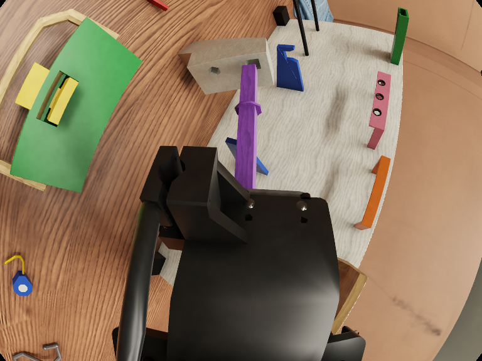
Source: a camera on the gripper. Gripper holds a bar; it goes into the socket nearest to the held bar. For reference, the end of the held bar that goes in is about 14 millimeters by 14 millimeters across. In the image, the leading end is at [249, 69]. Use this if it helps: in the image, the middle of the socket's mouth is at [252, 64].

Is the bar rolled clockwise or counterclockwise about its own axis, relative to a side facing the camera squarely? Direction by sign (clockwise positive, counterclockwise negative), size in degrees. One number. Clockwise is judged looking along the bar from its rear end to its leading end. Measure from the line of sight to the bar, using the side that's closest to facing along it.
-12
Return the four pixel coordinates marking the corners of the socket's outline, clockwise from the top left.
[244, 60], [258, 58], [261, 68], [247, 70]
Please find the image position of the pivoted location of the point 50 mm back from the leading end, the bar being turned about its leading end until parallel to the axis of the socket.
[247, 105]
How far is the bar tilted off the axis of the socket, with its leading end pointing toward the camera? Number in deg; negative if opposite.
0
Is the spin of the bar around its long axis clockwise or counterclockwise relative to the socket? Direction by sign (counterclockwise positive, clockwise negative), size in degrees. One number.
-3
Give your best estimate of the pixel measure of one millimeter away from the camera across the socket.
0.7
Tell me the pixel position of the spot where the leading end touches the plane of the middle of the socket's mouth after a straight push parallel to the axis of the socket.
[250, 64]
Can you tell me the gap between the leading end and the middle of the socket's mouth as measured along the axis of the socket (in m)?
0.0083 m
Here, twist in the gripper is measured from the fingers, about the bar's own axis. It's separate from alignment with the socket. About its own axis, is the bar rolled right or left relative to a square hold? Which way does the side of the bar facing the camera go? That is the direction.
left
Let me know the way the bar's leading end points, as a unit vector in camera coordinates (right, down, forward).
[0.05, -0.96, 0.29]
